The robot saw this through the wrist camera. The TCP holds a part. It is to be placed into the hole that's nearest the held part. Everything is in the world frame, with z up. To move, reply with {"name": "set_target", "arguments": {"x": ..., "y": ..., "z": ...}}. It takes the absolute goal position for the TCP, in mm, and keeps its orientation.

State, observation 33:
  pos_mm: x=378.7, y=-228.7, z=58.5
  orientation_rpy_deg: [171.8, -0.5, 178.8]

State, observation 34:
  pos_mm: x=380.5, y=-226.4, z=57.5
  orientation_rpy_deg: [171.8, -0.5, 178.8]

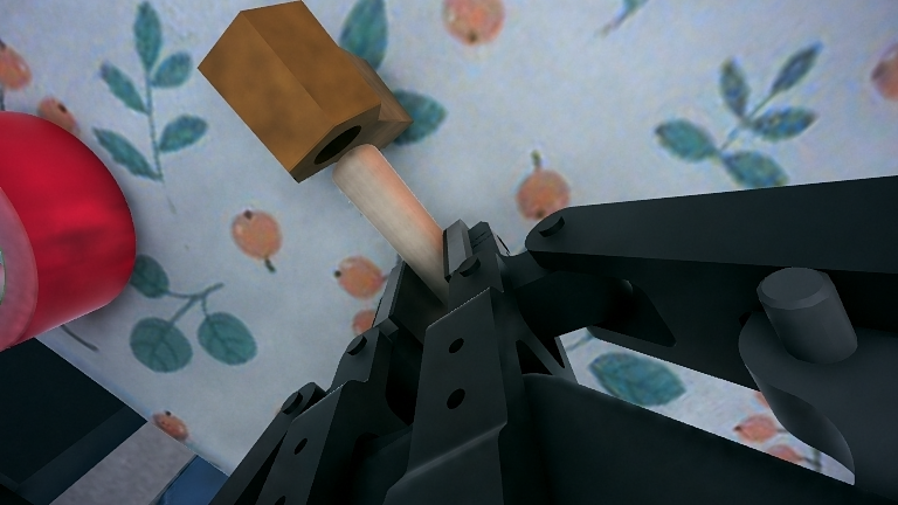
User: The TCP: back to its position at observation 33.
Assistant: {"name": "set_target", "arguments": {"x": 378.7, "y": -228.7, "z": 58.5}}

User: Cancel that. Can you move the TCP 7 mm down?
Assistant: {"name": "set_target", "arguments": {"x": 380.5, "y": -226.4, "z": 50.5}}
